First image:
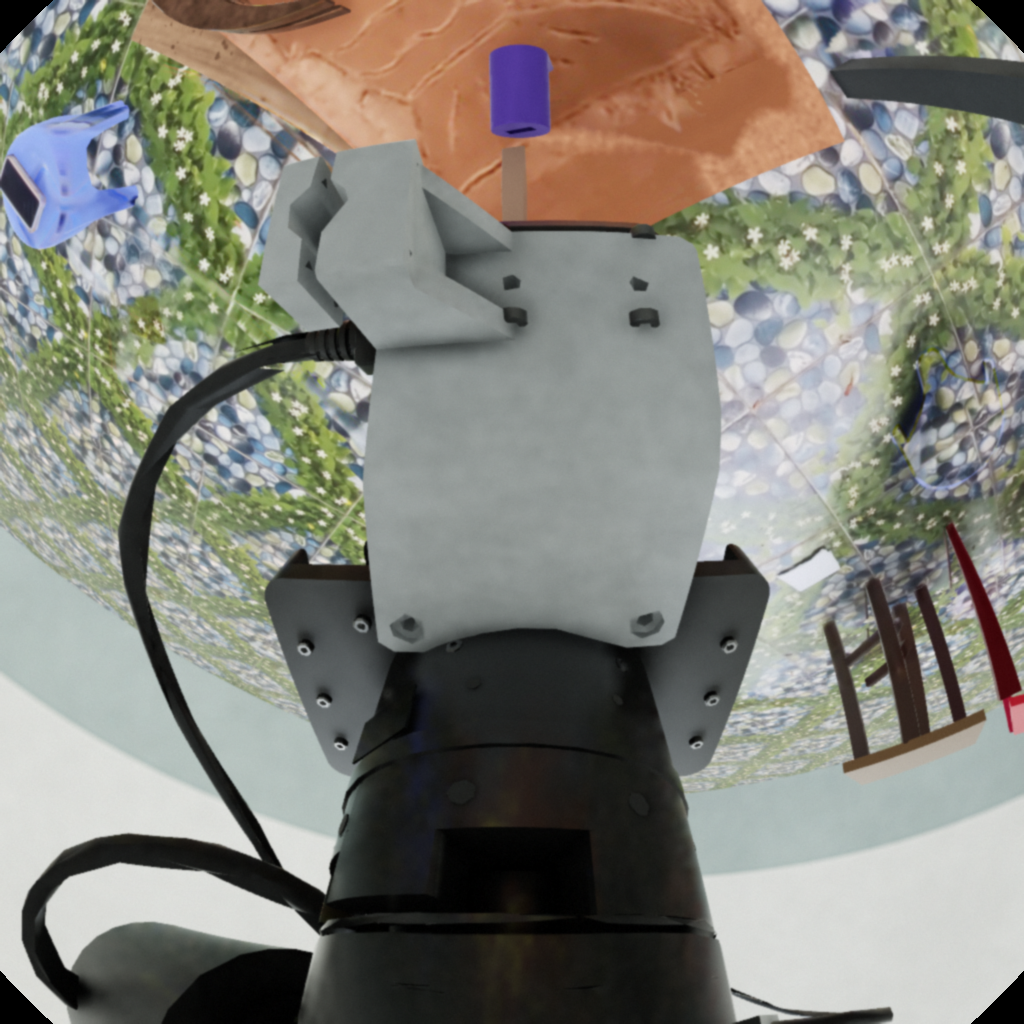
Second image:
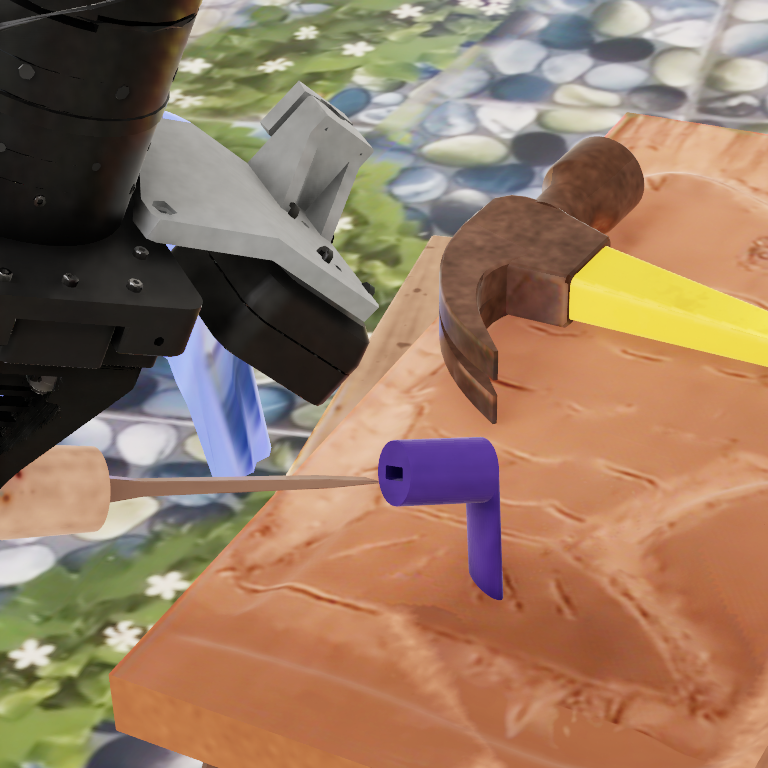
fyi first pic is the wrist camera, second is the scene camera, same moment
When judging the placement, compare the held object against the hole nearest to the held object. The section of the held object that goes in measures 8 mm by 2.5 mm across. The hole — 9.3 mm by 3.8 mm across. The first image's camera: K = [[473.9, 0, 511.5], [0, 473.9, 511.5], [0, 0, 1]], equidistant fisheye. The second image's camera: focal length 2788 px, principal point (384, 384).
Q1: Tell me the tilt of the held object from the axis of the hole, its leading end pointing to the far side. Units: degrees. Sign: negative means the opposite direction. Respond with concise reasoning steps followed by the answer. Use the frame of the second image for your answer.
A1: If it were straight, the held object would be seen about 61° from end-on
It's seen about 60° from end-on
Its tail end leans 61 - 60 = 1° to the near side, so its leading end points to the far side
=> 1
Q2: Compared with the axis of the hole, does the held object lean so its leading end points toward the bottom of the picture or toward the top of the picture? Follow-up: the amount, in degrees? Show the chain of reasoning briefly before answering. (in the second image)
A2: Leading end at (371, 480)
50 mm back along its center line: (205, 485)
If it were straight, that would be at (204, 487)
The difference has a component of 1.8 px toward the top of the picture
At about 3.83 px/mm, that's 1.8 / 3.83 = 0.5 mm
Its tail end leans asin(0.5 / 50) = 1° that way, so its leading end points toward the bottom of the picture
=> 1° down
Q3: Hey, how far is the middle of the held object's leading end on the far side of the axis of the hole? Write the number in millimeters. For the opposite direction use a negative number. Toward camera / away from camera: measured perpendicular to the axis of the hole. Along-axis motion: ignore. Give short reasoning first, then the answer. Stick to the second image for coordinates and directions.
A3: The second image: leading end at (371, 480), hole at (394, 473)
The first image: leading end at (513, 147), hole at (520, 130)
Let g be the gap along the axis, d the offset away from the second image's camera, and s the offset downward in the second image
s ≈ 1.6 mm
In the second image it looks 6.2 mm out along the axis: 0.87 g + 0.5 d = 6.2
In the first image it looks -2.4 mm across the axis (right is positive): -0.79 d + 0.61 s = -2.4
Solving: g = 4.7 mm, d = 4.3 mm
=> 4.3
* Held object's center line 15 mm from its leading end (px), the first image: (514, 190)
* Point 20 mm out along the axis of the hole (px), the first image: (521, 189)
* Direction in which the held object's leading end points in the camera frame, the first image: [-0.02, -0.88, -0.48]
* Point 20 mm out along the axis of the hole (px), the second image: (329, 476)
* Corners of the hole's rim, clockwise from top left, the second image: (385, 465), (402, 467), (402, 481), (385, 478)
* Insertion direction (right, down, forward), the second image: [0.87, -0.02, 0.50]
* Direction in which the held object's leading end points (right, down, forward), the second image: [0.87, -0.01, 0.50]
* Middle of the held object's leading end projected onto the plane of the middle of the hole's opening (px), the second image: (386, 479)
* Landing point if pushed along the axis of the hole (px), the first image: (513, 134)
